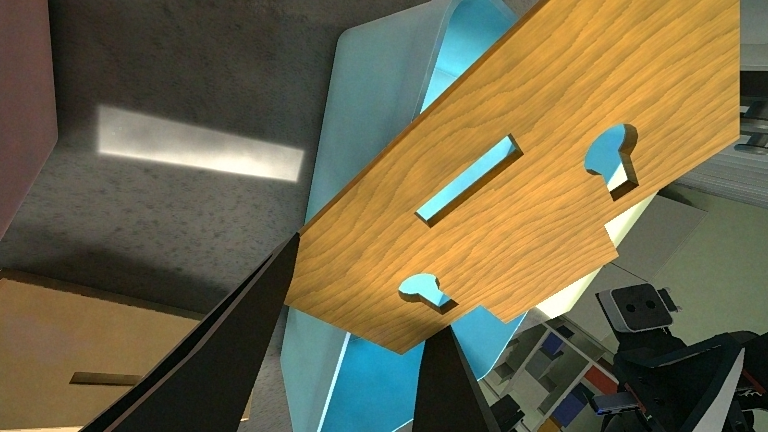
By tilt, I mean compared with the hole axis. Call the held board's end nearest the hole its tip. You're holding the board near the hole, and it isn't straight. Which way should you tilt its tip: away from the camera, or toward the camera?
toward

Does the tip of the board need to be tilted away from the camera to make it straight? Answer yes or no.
no

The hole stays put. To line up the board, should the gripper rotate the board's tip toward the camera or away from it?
Rotate the tip 3° toward the camera.

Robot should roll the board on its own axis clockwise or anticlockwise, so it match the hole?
anticlockwise

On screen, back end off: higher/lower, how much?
Higher, 14°

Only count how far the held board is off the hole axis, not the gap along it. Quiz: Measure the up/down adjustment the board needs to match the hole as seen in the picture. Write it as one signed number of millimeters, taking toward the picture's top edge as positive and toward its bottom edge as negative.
+1 mm

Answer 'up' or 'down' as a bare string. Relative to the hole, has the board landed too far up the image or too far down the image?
down

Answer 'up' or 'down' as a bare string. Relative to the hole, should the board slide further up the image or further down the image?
up

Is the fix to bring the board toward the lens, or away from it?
Away from the lens, 3 mm.

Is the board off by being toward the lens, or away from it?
Toward the lens, 3 mm.
